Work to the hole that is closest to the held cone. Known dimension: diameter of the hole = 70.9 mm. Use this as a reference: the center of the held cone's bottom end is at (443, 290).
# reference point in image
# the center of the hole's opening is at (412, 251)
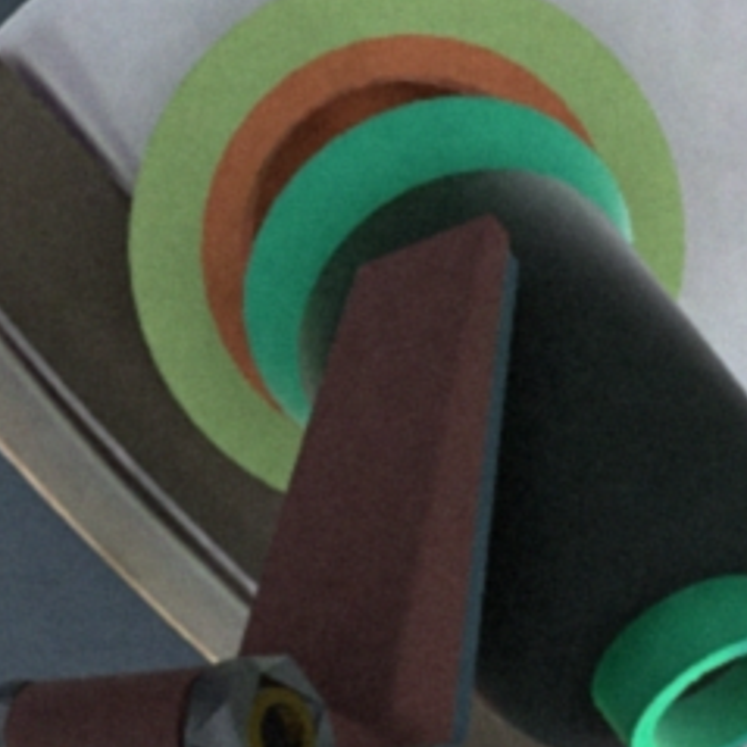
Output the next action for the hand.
Tilt the held cone's rear end 11° left and 21° up in the image, pivoting on its leading end. Shift the held cone 3.0 mm left and 3.0 mm up in the image. Then guide it straight in.
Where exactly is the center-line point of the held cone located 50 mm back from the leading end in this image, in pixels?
(552, 471)
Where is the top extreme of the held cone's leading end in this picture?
(465, 95)
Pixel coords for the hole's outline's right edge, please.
(584, 246)
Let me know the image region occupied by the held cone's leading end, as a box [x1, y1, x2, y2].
[245, 97, 624, 453]
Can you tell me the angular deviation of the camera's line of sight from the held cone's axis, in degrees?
34°
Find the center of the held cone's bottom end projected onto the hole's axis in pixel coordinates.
(425, 273)
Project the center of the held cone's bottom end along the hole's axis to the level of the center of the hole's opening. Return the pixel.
(427, 265)
